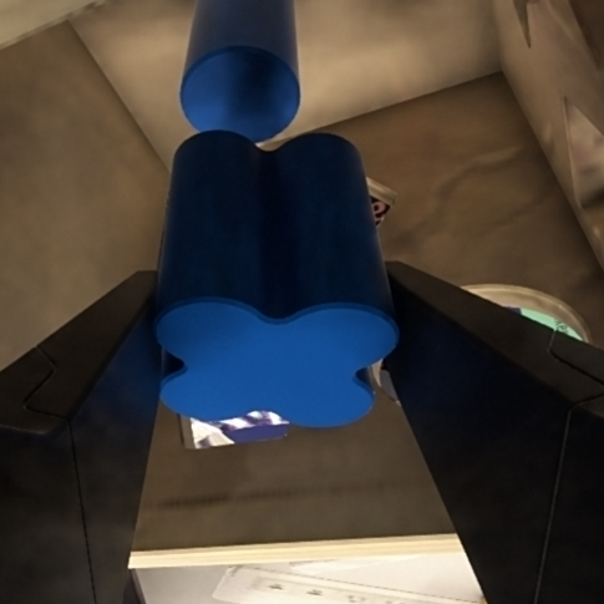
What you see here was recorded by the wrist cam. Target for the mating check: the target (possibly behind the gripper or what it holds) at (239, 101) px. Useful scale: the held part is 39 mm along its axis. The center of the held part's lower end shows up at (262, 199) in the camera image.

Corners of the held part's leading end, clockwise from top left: (171, 126), (370, 131), (339, 261), (176, 254)
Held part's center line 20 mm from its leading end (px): (265, 276)
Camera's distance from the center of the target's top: 15.2 cm
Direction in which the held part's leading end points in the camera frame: [0.07, -0.68, 0.73]
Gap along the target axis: 31.1 mm
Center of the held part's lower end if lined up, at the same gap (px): (234, 190)
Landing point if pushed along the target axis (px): (263, 110)
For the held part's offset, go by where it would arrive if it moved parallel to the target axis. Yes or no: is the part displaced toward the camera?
No
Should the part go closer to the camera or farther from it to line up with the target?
Closer
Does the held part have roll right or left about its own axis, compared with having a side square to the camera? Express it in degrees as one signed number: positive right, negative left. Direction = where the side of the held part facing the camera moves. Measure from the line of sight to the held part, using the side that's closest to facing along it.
5
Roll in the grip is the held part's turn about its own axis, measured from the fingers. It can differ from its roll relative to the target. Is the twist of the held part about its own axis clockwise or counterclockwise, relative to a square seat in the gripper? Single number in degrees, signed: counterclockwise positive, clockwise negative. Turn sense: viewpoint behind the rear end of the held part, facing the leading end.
-3
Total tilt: 2°
